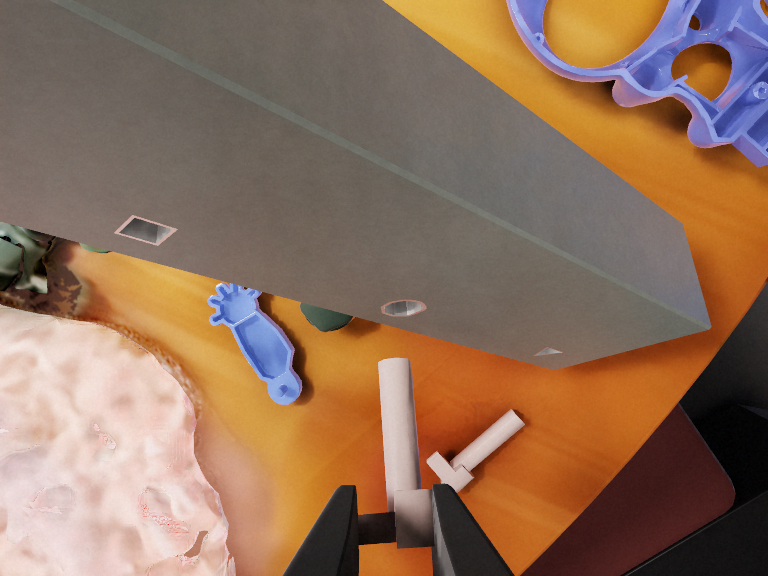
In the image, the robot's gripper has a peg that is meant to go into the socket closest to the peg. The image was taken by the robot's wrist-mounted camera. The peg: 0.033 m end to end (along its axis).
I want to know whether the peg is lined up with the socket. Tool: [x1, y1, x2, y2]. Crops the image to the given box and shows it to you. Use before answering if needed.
[180, 206, 550, 576]
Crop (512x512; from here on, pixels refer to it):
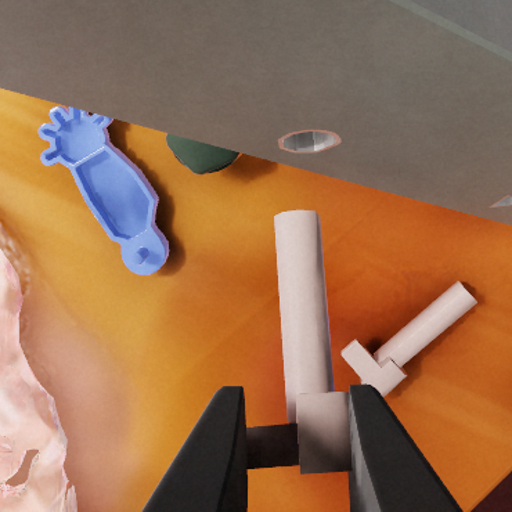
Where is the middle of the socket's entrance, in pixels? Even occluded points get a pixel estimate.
(308, 141)
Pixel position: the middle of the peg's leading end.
(296, 216)
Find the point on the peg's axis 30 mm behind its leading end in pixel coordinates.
(313, 450)
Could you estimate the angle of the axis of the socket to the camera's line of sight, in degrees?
69 degrees
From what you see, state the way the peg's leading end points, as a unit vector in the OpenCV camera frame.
[-0.06, -0.92, 0.39]
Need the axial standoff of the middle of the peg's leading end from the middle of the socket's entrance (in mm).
12.2 mm
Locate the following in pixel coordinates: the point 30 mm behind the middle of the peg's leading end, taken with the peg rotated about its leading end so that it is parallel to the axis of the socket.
(310, 450)
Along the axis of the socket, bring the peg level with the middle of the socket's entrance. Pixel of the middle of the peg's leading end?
(291, 134)
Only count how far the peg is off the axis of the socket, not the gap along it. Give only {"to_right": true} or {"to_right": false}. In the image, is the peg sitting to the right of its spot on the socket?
{"to_right": false}
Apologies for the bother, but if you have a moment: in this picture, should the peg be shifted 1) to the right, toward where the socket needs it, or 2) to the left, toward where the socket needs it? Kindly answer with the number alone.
1
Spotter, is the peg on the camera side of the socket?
Yes
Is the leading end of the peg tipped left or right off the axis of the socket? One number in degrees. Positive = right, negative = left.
-1
